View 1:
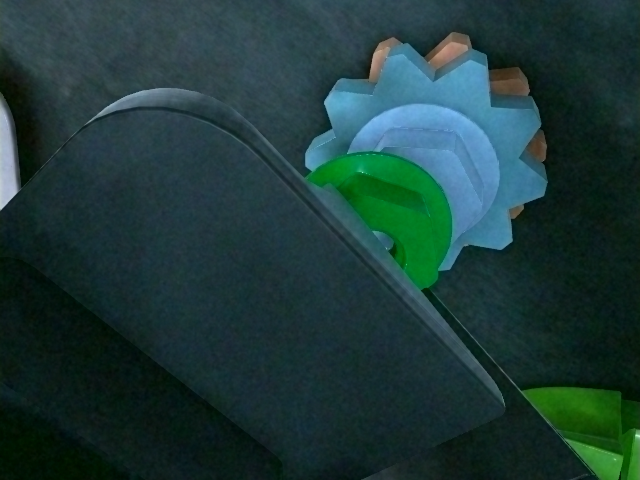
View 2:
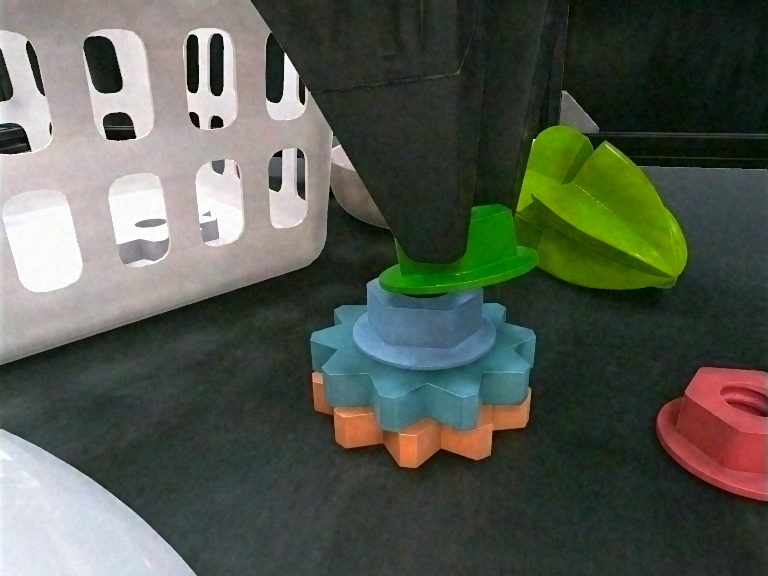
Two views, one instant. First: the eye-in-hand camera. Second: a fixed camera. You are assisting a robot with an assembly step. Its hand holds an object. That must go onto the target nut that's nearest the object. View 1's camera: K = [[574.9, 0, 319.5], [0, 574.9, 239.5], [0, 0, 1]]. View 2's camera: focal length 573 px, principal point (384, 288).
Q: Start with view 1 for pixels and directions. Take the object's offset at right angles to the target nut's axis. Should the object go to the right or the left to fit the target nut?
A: It should go to the right.

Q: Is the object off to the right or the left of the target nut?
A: It's off to the left.

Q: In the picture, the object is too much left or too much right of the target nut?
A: Too much left

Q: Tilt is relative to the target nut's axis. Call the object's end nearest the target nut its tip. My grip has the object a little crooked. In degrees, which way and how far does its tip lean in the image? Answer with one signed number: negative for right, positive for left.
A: 12°

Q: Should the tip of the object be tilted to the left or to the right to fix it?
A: The tip should be tilted to the right.

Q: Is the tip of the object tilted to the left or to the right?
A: The tip is tilted to the left.

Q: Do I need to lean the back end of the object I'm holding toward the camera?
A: No.

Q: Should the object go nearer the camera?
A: Yes
